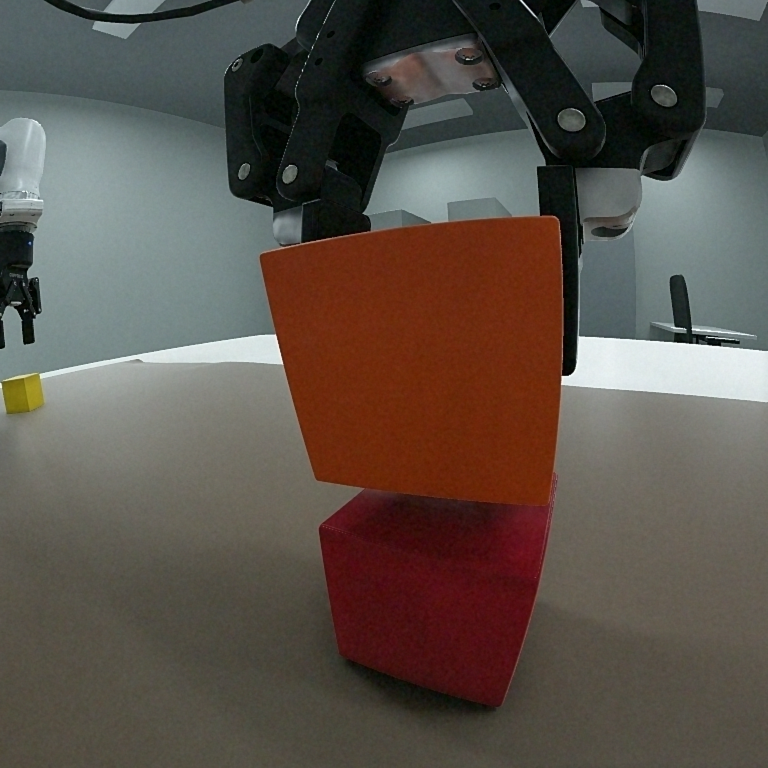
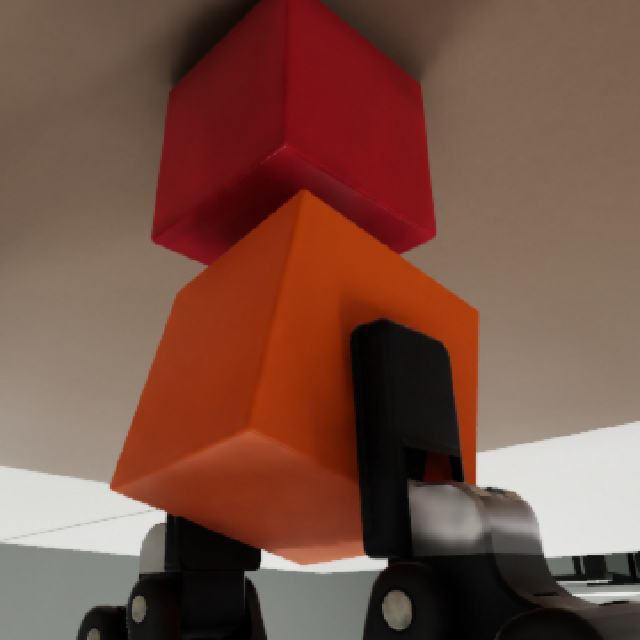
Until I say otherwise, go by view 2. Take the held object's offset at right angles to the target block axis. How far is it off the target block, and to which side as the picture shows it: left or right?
6.7 mm to the right
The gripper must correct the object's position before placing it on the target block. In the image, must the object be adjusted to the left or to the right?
To the left
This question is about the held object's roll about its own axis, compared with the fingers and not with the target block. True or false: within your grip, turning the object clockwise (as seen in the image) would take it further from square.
False
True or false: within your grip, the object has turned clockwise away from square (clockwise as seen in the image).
False
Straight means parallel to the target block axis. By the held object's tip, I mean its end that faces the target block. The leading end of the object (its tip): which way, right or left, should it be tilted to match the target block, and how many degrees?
Left, 9°
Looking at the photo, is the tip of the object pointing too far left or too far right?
It's pointing too far right.
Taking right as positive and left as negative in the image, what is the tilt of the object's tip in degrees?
9°
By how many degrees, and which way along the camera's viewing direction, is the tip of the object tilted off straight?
9° away from the camera
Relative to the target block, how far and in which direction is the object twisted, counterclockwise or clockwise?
It's twisted 6° counterclockwise.
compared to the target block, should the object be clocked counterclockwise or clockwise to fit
clockwise
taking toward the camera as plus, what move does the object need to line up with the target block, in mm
+1.1 mm
